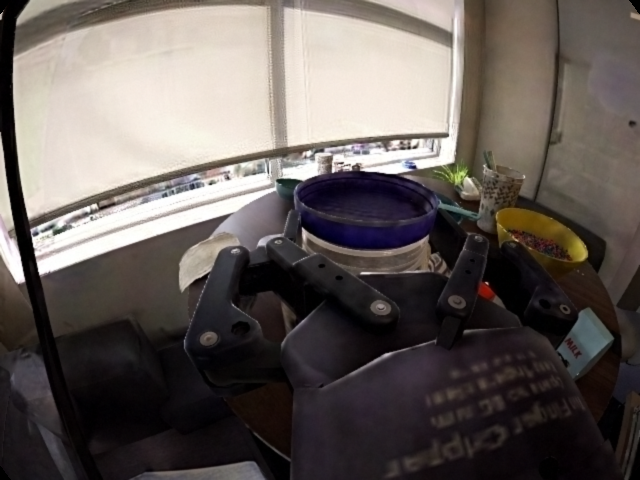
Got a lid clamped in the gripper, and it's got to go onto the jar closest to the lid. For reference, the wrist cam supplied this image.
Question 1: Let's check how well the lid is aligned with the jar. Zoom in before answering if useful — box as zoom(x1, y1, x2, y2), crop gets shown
zoom(220, 120, 490, 390)
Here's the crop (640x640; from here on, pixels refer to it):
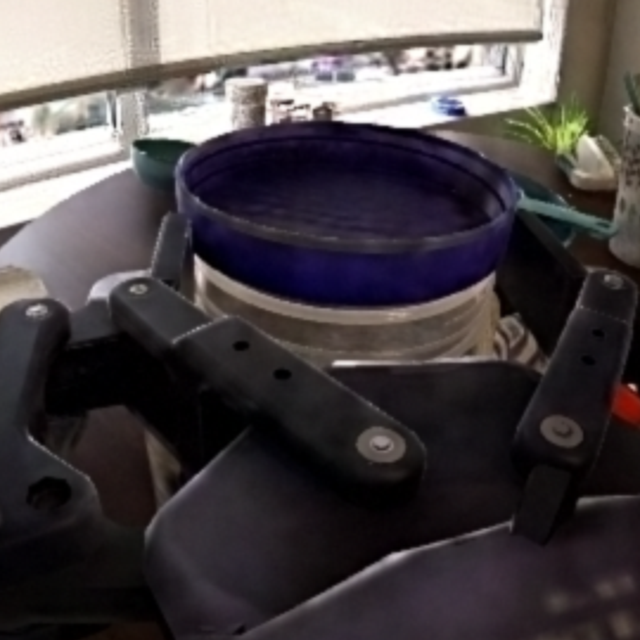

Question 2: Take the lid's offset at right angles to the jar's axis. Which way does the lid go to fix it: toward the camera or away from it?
Away from the camera, 5.3 mm.

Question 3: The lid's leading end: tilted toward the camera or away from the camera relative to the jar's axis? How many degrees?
Toward, 1.1°

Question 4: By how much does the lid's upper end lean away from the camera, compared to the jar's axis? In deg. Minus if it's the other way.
+1.1
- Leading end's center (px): (343, 221)
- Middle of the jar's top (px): (343, 227)
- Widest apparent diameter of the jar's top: 310 px
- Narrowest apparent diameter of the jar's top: 142 px
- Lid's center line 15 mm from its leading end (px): (347, 171)
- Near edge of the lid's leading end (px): (337, 308)
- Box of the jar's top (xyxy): [186, 171, 496, 314]
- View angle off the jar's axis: 64.2°
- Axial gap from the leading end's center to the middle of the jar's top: 4.3 mm
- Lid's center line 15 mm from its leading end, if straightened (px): (347, 171)
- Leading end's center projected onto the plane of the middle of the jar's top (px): (342, 235)
